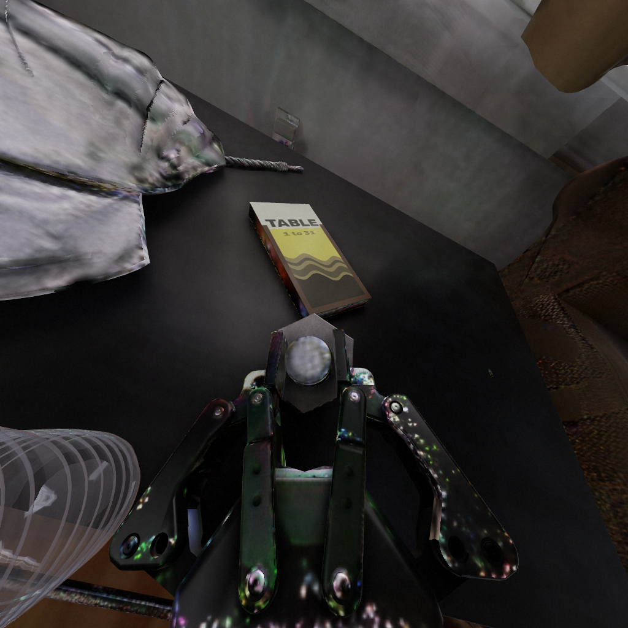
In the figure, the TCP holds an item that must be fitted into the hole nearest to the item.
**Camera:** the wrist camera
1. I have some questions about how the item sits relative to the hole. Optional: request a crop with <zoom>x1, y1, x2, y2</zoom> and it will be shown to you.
<zoom>260, 320, 360, 420</zoom>
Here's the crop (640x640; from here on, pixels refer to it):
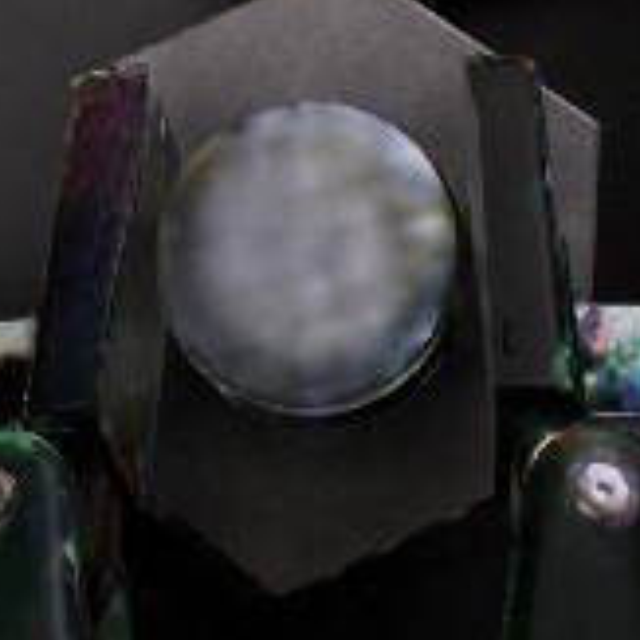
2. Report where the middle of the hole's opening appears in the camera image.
x=313, y=257
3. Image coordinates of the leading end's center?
x=319, y=273
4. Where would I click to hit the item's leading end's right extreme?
x=468, y=272
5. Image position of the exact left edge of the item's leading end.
x=173, y=273
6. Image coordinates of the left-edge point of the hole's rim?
x=158, y=258
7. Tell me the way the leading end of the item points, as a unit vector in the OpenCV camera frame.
[0.07, 0.35, 0.93]
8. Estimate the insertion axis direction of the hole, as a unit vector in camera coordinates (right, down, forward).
[0.10, 0.29, 0.95]
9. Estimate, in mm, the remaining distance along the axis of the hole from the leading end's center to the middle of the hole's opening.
Unclear when looking along the axis: probably 0 to 14 mm. A look from the side would settle it.
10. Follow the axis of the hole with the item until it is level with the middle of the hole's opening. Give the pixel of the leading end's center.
x=322, y=275
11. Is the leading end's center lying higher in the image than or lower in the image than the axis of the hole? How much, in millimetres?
Lower, 2 mm
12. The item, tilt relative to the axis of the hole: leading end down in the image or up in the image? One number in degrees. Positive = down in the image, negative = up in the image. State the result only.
4
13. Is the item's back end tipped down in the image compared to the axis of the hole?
No
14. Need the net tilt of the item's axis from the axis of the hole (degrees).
4°
